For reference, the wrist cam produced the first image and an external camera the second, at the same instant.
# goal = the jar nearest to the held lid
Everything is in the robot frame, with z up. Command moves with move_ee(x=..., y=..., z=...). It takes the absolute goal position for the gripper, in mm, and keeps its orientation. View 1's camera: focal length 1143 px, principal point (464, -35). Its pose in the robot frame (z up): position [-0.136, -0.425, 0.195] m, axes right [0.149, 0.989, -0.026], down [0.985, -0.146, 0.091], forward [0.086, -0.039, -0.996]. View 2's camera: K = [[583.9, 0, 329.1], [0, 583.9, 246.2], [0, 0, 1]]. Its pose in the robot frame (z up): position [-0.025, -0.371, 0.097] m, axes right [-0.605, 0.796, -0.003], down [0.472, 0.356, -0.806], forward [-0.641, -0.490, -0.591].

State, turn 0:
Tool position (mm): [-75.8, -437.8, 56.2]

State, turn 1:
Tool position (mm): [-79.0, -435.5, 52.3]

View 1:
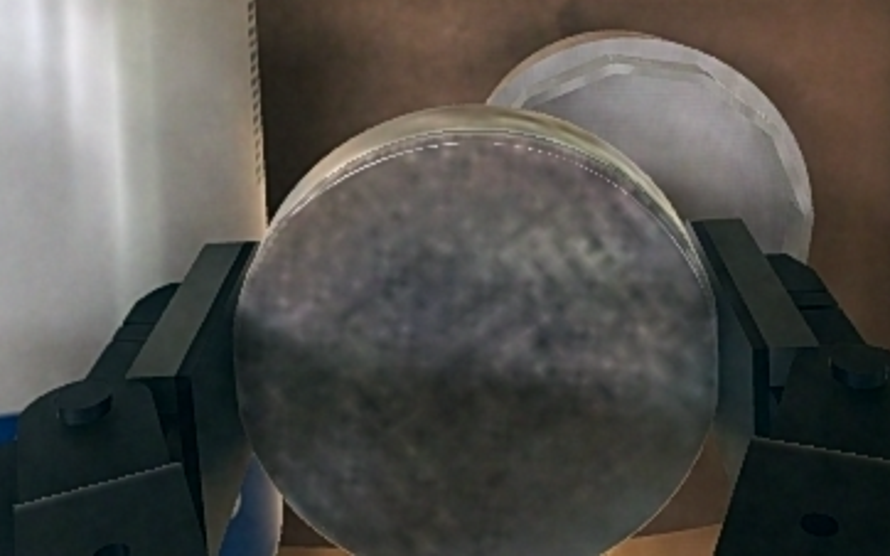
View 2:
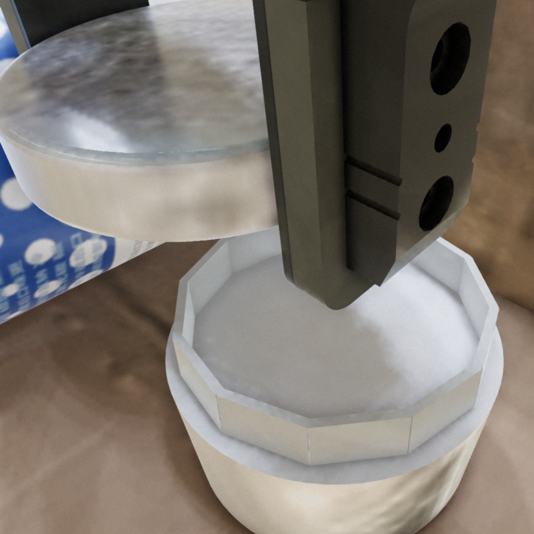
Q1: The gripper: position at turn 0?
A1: [-75.8, -437.8, 56.2]
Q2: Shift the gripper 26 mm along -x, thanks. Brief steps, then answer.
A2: Now at [-79.0, -435.5, 52.3]
Move by [-26.0, 0.0, 0.0]
x: -79.0 - 26.0 = -105.0
y: -435.5 + 0.0 = -435.5
z: 52.3 + 0.0 = 52.3
Final answer: move_ee(x=-105.0, y=-435.5, z=52.3)
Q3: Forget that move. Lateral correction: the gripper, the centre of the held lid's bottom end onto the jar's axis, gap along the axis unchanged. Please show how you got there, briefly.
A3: Now at [-79.0, -435.5, 52.3]
Move by [-0.4, 22.6, 0.0]
x: -79.0 - 0.4 = -79.4
y: -435.5 + 22.6 = -412.9
z: 52.3 + 0.0 = 52.3
Final answer: move_ee(x=-79.4, y=-412.9, z=52.3)
